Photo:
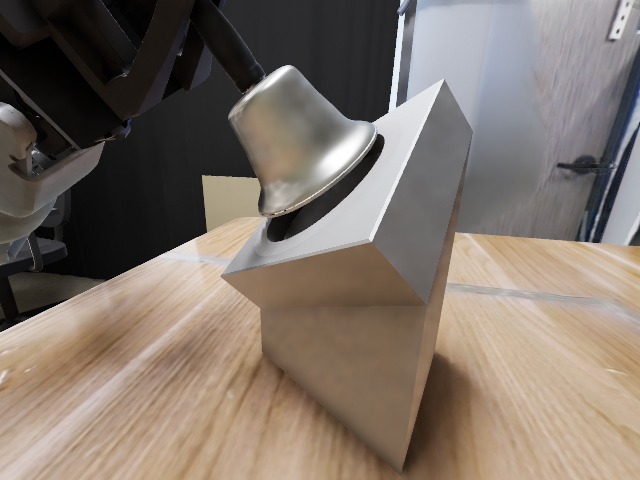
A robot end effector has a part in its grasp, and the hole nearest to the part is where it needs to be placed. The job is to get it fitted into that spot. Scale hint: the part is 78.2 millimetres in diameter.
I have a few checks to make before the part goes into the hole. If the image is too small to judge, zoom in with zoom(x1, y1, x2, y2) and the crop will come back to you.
zoom(130, 0, 490, 360)
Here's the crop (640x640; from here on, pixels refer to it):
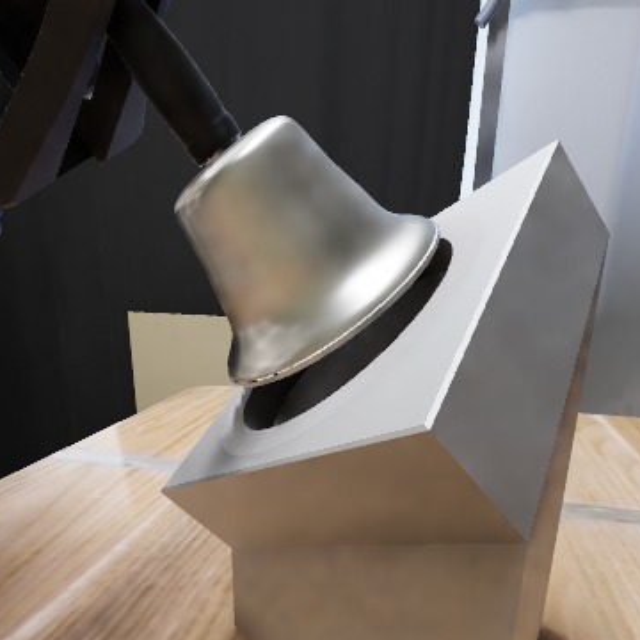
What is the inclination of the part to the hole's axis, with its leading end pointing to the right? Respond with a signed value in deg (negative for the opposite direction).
-5.1
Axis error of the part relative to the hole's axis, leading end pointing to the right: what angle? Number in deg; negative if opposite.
-5.1
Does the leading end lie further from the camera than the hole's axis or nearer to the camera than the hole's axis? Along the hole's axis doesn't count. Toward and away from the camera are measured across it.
Further
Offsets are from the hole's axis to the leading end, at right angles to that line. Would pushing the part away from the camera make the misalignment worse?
Yes
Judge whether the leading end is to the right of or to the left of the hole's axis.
Right
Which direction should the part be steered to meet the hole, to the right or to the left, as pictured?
It should be steered to the left.
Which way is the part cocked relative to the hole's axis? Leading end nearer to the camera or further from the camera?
Further
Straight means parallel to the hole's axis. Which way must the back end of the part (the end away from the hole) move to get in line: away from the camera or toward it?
Away from the camera
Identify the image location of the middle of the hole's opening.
(338, 330)
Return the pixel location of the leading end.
(329, 302)
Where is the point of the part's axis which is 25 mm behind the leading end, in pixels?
(280, 233)
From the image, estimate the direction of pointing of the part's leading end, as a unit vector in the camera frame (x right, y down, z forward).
[0.56, 0.69, 0.45]
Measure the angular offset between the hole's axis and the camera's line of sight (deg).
74.7
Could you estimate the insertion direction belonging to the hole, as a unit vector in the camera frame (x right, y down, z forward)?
[0.64, 0.66, 0.39]
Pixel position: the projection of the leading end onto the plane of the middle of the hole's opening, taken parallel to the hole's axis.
(340, 315)
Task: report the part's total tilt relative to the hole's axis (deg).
6.0
